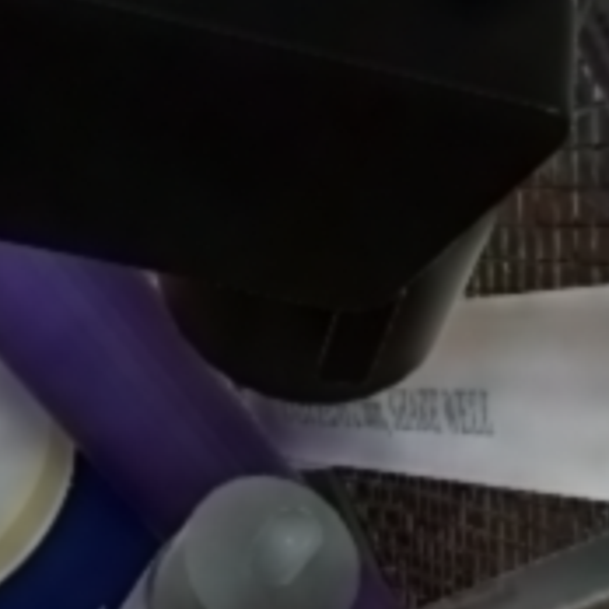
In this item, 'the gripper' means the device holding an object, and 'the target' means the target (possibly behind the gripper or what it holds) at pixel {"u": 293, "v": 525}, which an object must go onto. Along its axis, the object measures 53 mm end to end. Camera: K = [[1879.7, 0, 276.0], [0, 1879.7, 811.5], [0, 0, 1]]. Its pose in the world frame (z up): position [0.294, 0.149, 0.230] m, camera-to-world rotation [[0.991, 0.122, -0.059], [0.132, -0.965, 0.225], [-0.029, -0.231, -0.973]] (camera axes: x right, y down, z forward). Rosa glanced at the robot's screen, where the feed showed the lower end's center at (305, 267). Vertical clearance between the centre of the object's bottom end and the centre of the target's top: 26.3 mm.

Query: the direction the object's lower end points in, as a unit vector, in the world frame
[-0.19, -0.04, -0.98]

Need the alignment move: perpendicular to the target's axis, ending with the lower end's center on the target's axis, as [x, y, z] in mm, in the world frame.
[-0.5, -6.2, 0.0]

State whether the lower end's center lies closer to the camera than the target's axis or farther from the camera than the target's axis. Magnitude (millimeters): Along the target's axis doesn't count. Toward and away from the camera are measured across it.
6.1 mm farther

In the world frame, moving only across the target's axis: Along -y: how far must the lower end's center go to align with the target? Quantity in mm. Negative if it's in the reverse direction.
6.2

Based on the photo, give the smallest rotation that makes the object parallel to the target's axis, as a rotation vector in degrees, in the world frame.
[2, -11, 0]
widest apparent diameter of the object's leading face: 307 px
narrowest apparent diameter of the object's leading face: 268 px
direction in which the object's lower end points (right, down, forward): [-0.17, 0.24, 0.96]
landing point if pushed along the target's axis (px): (310, 448)
